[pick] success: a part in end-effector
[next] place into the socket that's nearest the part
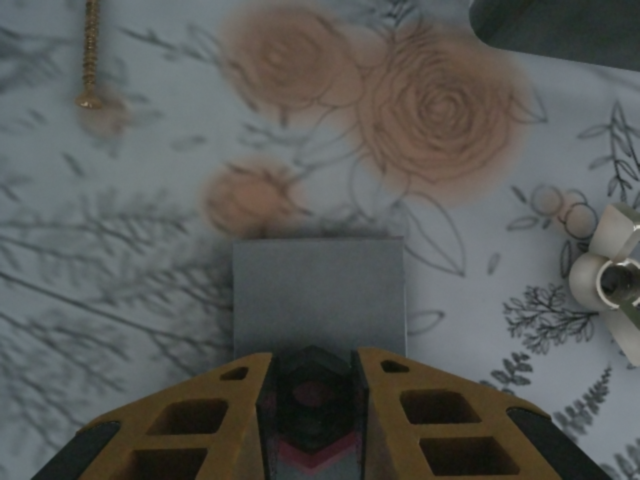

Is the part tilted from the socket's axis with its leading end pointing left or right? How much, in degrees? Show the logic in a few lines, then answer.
Leading end at (313, 384)
10 mm back along its center line: (312, 405)
If it were straight, that would be at (312, 399)
The difference has a component of 0.5 px right
At about 4.73 px/mm, that's 0.5 / 4.73 = 0.1 mm
Its tail end leans asin(0.1 / 10) = 1° that way, so its leading end points left
Answer: 1° left
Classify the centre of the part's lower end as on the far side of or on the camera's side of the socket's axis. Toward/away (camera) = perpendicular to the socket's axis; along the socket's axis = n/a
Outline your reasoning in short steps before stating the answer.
Leading end at (313, 384), socket at (309, 417)
Gap along the axis ≈ 1.2 mm
Pushed straight in, it lands at (313, 382)
Its miss has a component of 35.3 px towards the camera
Scale that way ≈ 4.22 px/mm
Offset = 35.3 / 4.22 = 8.4 mm
Answer: Camera's side
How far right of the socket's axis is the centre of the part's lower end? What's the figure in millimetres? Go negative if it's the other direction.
0.4
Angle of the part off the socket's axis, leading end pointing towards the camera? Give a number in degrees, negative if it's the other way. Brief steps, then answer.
Leading end at (313, 384)
10 mm back along its center line: (312, 405)
If it were straight, that would be at (312, 399)
The difference has a component of 5.7 px away from the camera
At about 4.76 px/mm, that's 5.7 / 4.76 = 1.2 mm
Its tail end leans asin(1.2 / 10) = 7° that way, so its leading end points towards the camera
Answer: 7
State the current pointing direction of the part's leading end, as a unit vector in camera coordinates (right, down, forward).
[-0.01, -0.11, 0.99]
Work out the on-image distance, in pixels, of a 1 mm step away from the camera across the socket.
4.2
